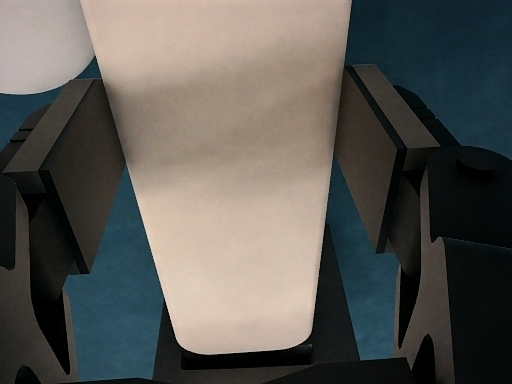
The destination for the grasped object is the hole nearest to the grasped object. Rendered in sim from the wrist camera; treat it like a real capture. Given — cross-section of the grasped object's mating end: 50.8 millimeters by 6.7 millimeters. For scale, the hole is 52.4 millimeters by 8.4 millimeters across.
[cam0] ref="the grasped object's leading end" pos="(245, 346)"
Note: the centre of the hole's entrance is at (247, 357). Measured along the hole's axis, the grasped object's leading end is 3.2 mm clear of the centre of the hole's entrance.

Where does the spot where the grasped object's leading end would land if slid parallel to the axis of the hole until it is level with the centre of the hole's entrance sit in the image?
(245, 350)
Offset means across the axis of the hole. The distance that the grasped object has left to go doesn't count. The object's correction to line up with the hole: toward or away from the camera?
Toward
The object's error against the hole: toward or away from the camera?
Away
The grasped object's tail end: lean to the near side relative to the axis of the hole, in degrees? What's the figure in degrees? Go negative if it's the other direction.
-0.6
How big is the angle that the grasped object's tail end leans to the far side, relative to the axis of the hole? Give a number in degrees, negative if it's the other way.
0.6
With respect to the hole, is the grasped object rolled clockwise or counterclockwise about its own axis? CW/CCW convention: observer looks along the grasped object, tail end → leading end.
Counterclockwise
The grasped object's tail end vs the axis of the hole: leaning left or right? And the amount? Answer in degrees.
Right, 0.4°
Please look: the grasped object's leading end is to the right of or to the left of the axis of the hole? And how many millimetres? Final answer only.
0 mm
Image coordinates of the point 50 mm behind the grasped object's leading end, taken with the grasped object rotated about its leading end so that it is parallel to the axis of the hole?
(238, 266)
